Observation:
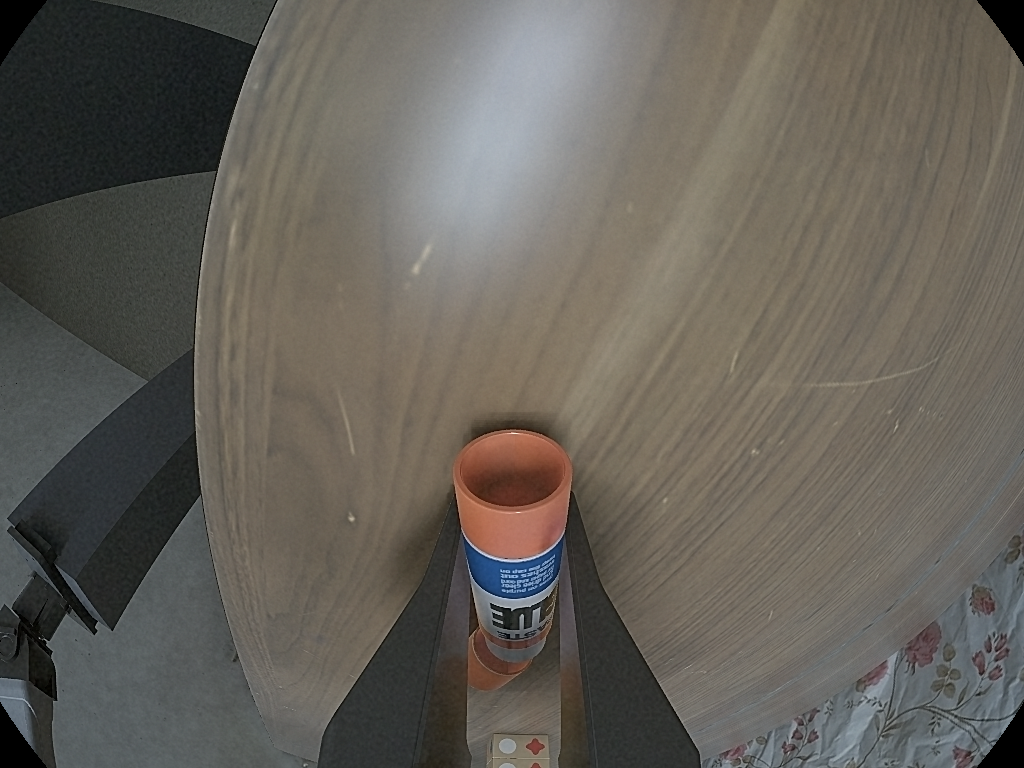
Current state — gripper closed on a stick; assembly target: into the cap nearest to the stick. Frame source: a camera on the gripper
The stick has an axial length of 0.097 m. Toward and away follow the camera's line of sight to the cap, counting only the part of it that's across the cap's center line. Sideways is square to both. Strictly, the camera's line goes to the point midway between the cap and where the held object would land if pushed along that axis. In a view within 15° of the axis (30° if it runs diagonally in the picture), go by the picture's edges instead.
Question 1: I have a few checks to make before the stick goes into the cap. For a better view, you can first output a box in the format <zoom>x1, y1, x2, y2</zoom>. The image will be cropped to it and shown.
<zoom>410, 450, 720, 760</zoom>
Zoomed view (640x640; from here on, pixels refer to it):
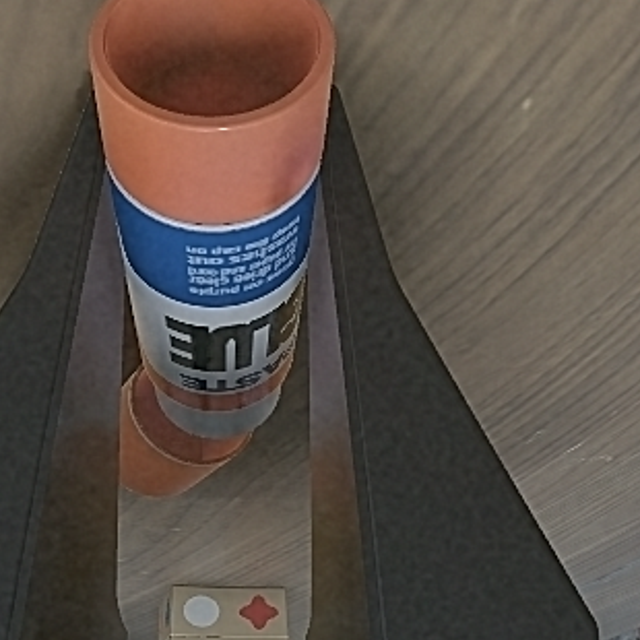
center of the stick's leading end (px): (217, 383)
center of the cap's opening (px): (194, 404)
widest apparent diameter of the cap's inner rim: 122 px
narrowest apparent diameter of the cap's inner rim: 100 px
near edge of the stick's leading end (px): (178, 427)
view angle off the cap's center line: 33°
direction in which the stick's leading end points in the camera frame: [0.01, 0.84, 0.54]
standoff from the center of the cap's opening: 12 mm
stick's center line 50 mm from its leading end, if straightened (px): (350, 248)
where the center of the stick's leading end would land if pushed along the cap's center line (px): (194, 405)

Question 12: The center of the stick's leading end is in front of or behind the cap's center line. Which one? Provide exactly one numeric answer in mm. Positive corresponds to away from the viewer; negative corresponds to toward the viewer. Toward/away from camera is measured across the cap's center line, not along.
0

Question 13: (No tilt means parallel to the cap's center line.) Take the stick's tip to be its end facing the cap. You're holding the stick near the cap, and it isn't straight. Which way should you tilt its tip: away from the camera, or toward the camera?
toward
